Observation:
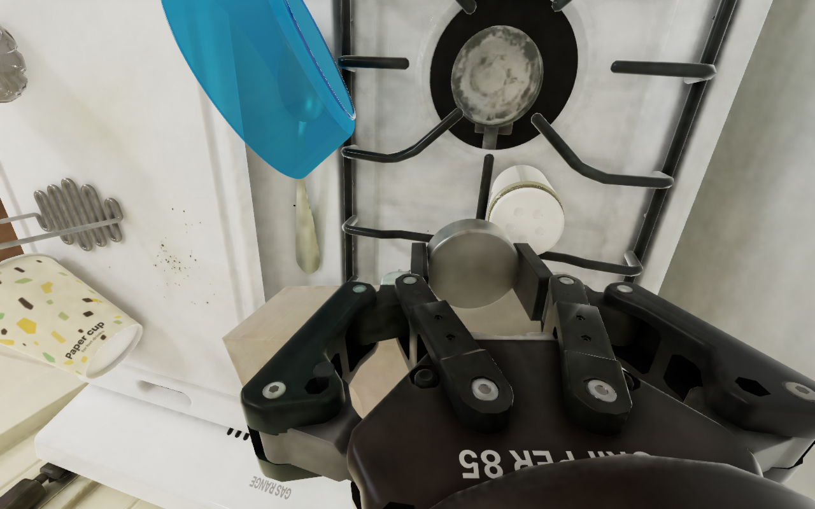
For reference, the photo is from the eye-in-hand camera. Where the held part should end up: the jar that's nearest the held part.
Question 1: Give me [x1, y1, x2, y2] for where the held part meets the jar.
[350, 120, 600, 370]
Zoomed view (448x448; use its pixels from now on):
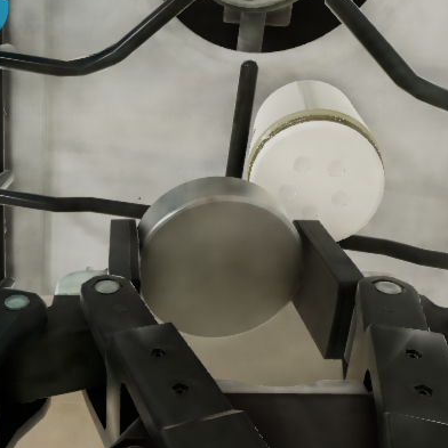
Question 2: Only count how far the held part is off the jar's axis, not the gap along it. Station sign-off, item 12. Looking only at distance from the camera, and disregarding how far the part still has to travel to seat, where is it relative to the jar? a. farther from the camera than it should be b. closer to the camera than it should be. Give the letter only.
a
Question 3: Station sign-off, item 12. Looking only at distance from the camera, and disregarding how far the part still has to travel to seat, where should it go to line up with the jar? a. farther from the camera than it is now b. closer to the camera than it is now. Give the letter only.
b
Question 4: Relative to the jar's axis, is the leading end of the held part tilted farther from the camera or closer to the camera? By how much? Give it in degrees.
8° closer
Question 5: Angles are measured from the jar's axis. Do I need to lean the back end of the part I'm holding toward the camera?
Yes.
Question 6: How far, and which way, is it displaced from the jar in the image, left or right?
28.3 mm left
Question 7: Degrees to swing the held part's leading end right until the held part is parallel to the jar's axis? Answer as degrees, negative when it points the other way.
14
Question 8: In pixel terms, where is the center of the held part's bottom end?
[211, 248]
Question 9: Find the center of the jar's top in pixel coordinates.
[315, 187]
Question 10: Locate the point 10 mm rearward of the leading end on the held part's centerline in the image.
[217, 267]
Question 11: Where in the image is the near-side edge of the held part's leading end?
[214, 175]
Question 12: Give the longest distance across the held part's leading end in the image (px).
161
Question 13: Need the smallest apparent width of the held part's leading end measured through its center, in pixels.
135
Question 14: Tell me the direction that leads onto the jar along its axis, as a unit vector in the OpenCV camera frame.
[0.26, -0.37, 0.89]
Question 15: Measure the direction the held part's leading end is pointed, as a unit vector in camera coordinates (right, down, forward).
[0.01, -0.49, 0.87]
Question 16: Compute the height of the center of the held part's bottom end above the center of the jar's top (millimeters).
29.7
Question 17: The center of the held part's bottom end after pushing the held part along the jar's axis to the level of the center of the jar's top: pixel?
[220, 214]
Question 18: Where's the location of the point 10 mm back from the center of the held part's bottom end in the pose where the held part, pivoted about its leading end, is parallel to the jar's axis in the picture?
[208, 262]
